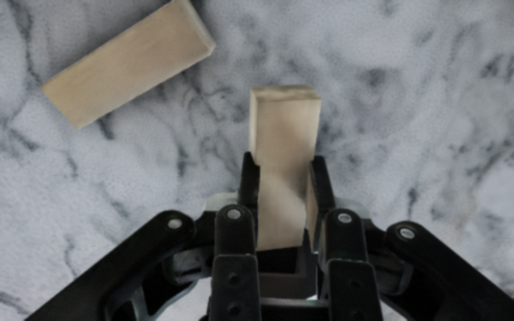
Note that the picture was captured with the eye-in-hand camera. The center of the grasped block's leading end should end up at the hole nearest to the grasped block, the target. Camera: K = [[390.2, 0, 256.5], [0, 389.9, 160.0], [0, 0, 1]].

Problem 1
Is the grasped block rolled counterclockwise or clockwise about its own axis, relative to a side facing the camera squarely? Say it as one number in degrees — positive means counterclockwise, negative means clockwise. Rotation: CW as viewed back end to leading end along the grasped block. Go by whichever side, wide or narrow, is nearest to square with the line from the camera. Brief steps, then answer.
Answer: Across its leading end, its midline runs from (248, 241) to (297, 235)
Square to the camera, that would run from (248, 235) to (298, 240)
So it's rolled about 17° counterclockwise
=> +17

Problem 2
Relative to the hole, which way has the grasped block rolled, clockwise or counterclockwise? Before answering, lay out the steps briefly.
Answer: Across its leading end, its midline runs from (248, 241) to (297, 235)
Matched to the hole, that would run from (248, 236) to (298, 239)
So it's rolled about 14° counterclockwise
=> Counterclockwise

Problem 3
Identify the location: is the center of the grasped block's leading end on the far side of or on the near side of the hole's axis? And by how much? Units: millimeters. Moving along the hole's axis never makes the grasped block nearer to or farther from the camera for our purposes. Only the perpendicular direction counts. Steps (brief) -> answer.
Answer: Leading end at (273, 238), hole at (270, 258)
Gap along the axis ≈ 2.9 mm
Pushed straight in, it lands at (273, 242)
Its miss has a component of 16.5 px to the far side
Scale that way ≈ 1.54 px/mm
Offset = 16.5 / 1.54 = 10.7 mm
=> Far side, 10.7 mm

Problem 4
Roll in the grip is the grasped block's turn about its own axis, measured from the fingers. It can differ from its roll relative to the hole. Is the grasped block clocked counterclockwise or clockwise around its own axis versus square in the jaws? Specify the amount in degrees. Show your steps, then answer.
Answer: Across its leading end, its midline runs from (248, 241) to (297, 235)
Square in the fingers, that would run from (248, 237) to (298, 239)
So it's rolled about 13° counterclockwise
=> Counterclockwise, 13°

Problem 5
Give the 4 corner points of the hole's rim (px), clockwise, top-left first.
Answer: (243, 244), (298, 247), (299, 274), (240, 271)

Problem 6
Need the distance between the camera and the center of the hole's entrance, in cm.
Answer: 18.6 cm

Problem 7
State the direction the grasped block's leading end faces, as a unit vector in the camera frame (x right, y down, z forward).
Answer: [-0.03, 0.84, 0.54]

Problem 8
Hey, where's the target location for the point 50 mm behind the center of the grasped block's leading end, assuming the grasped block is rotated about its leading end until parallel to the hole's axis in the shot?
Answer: (279, 148)
